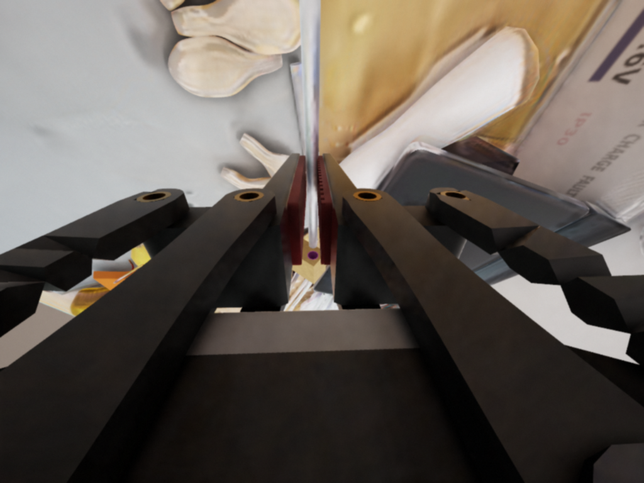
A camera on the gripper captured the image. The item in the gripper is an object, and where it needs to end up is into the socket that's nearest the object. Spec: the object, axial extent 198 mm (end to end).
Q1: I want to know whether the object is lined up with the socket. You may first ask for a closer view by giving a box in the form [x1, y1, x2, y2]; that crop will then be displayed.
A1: [260, 190, 360, 290]
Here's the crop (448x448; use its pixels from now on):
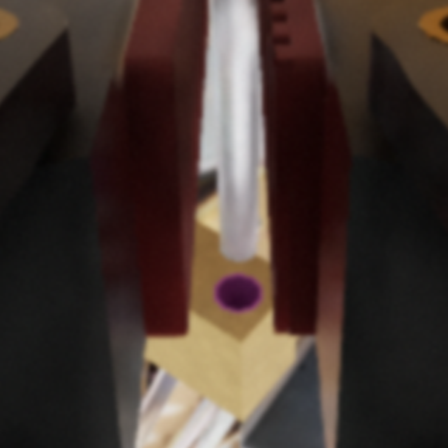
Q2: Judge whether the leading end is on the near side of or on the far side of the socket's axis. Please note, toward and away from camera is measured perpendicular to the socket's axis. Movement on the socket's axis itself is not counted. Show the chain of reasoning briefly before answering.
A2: Leading end at [239, 246], socket at [238, 292]
Gap along the axis ≈ 11.0 mm
Pushed straight in, it lands at [239, 283]
Its miss has a component of 9.6 px to the far side
Scale that way ≈ 4.17 px/mm
Offset = 9.6 / 4.17 = 2.3 mm
Answer: Far side
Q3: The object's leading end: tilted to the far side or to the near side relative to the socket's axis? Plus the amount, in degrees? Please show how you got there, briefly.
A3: Leading end at [239, 246]
30 mm back along its center line: [237, 136]
If it were straight, that would be at [237, 126]
The difference has a component of 9.3 px to the near side
At about 4.36 px/mm, that's 9.3 / 4.36 = 2.1 mm
Its tail end leans asin(2.1 / 30) = 4° that way, so its leading end points to the far side
Answer: 4° to the far side
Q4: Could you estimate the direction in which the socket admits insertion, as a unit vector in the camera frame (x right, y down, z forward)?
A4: [-0.02, 0.65, 0.76]
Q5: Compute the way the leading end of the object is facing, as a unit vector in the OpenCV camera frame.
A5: [-0.03, 0.60, 0.80]
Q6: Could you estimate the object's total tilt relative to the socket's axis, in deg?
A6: 4
